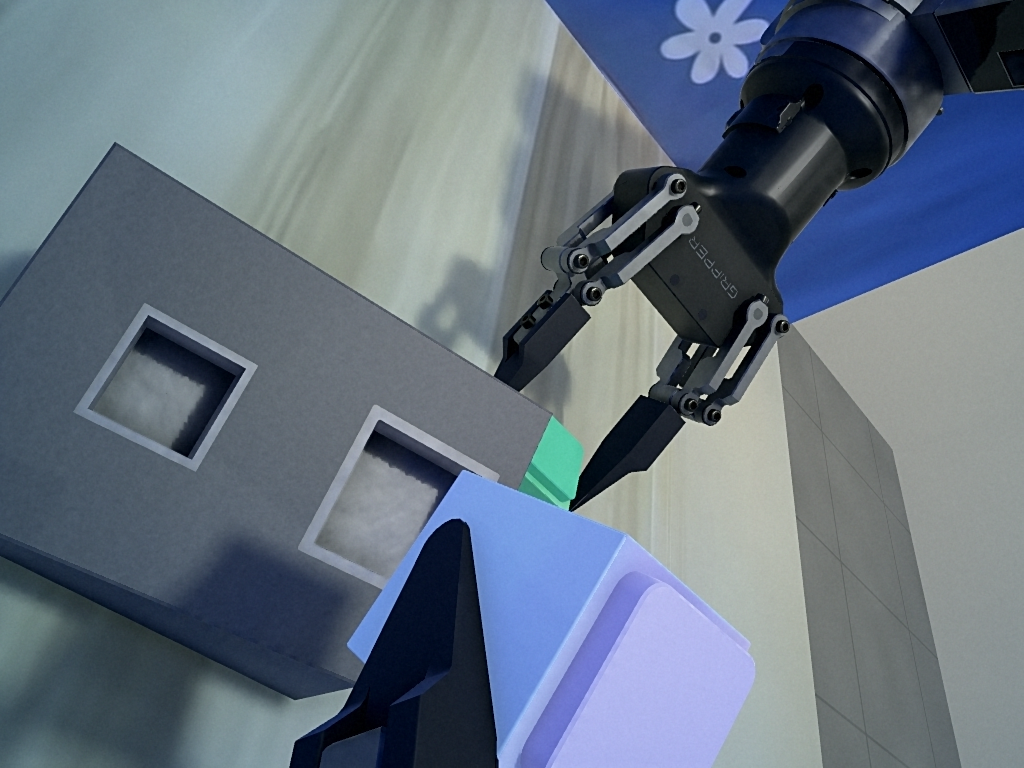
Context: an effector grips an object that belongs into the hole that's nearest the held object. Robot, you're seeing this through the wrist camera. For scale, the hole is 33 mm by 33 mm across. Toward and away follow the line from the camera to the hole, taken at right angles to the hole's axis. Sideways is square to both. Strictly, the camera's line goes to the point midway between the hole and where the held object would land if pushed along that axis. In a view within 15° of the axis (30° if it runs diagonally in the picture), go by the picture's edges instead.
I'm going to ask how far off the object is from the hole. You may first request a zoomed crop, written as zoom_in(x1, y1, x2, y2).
zoom_in(150, 148, 770, 768)
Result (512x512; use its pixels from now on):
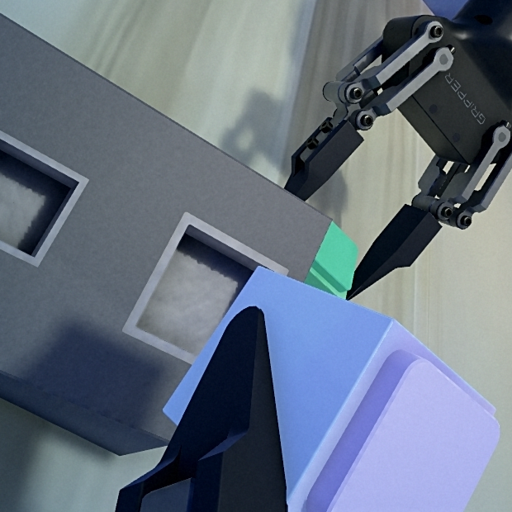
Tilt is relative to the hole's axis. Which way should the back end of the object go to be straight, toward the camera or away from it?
Toward the camera, by 12°.
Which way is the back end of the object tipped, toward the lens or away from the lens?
Away from the lens
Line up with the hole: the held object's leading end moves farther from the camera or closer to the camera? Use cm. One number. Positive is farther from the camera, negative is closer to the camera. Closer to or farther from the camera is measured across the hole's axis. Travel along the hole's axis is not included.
0.64
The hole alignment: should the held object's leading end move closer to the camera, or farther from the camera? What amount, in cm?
0.64 cm farther
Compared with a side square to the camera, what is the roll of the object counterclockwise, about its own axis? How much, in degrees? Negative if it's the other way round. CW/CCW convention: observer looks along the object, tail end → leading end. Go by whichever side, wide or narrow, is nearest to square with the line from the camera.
-1
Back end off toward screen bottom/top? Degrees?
Toward screen bottom, 7°
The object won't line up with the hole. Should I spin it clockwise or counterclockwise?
Spin it 6° counterclockwise.
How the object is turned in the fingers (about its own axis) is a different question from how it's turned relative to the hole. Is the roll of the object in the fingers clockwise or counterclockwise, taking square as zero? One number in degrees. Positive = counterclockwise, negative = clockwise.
0
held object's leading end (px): (266, 372)
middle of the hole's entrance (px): (210, 298)
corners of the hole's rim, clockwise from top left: (188, 223), (278, 273), (232, 372), (134, 326)
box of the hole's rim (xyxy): [134, 223, 278, 372]
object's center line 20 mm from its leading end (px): (327, 411)
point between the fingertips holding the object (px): (309, 347)
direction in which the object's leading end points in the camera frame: [-0.56, -0.11, 0.82]
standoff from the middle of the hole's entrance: 6.56 cm
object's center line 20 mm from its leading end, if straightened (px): (313, 392)
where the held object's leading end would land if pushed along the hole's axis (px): (177, 334)
